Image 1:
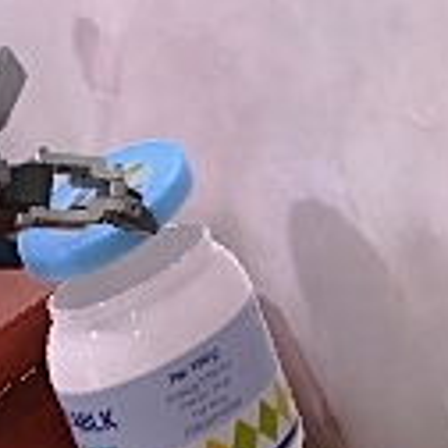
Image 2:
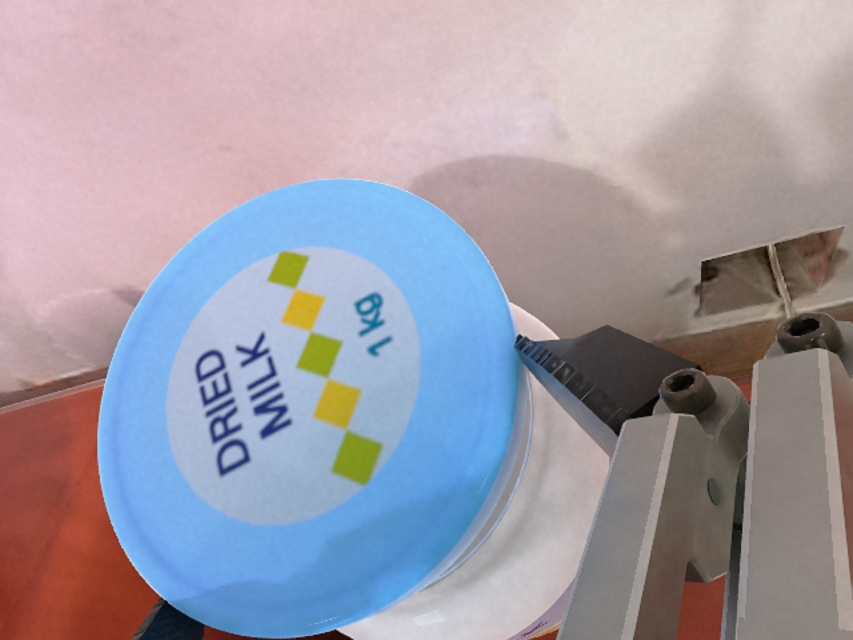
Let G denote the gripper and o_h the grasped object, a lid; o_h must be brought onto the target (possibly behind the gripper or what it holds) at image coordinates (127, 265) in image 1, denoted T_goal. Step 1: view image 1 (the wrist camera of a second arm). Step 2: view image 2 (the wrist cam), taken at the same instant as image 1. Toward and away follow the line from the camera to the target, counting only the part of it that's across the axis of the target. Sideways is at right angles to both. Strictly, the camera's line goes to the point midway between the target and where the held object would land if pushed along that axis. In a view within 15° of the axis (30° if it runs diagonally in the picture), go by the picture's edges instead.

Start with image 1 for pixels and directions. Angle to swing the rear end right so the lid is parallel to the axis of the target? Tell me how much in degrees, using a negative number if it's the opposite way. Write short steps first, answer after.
Leading end at (109, 219)
10 mm back along its center line: (103, 205)
If it were straight, that would be at (104, 204)
The difference has a component of 1.4 px left
At about 1.64 px/mm, that's 1.4 / 1.64 = 0.9 mm
Its rear end leans asin(0.9 / 10) = 5° that way, so its leading end points right
=> 5
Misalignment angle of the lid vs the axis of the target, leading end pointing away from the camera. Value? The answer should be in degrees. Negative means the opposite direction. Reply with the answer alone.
10
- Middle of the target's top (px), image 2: (371, 417)
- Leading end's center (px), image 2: (315, 386)
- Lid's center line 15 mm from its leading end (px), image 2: (287, 373)
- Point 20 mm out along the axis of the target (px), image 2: (339, 398)
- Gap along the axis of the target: 31.8 mm
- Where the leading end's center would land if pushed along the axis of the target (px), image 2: (370, 419)
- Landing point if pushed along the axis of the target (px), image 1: (126, 266)
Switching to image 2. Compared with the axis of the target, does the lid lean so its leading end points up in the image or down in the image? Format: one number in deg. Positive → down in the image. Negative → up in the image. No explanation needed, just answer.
-3
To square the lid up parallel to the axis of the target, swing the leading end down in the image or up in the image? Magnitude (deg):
Down, 3°
